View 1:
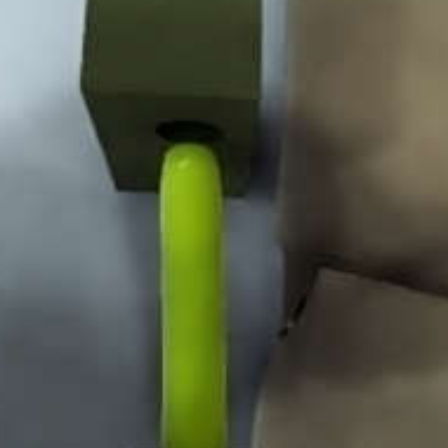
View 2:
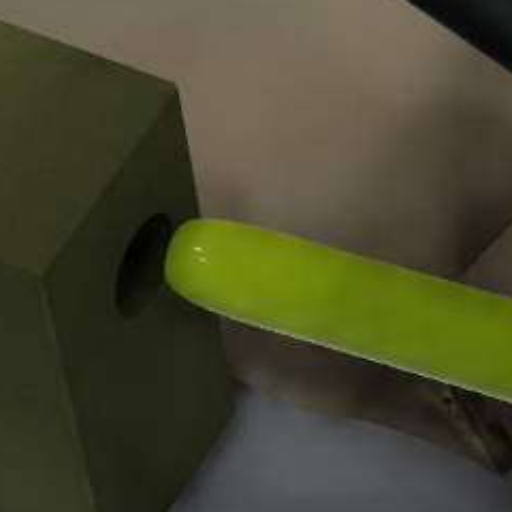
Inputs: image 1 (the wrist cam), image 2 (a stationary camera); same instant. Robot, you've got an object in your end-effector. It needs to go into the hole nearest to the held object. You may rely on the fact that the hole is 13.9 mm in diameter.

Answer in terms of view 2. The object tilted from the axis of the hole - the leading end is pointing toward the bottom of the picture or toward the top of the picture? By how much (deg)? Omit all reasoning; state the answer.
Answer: Down, 5°
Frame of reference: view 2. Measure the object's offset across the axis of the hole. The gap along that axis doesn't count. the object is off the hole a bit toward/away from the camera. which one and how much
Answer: toward, 4 mm
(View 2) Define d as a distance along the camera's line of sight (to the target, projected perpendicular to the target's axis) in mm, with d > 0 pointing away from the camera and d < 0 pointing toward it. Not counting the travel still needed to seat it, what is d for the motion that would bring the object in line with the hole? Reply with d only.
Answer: 4
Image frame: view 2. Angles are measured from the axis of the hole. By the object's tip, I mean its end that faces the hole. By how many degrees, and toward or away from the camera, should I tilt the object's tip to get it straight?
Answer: 2 degrees, away from the camera.
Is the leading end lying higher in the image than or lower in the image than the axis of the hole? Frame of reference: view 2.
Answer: Higher
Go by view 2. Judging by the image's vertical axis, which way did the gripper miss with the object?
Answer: Up
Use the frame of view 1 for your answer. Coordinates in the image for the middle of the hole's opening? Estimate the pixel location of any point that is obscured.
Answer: (189,132)
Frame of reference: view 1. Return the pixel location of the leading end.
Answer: (189,148)
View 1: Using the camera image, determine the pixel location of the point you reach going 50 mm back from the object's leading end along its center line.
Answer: (195,404)
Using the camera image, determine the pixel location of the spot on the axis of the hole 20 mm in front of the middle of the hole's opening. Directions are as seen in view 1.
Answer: (184,227)
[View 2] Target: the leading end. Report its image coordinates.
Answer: (176,252)
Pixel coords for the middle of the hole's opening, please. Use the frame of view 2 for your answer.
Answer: (144,265)
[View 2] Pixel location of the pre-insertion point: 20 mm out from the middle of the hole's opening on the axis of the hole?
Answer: (284,319)
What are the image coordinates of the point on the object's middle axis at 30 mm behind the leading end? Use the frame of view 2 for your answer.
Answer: (400,317)
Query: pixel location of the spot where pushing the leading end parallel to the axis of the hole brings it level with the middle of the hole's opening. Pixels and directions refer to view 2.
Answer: (141,239)
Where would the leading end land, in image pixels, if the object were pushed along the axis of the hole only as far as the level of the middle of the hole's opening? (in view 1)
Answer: (190,124)
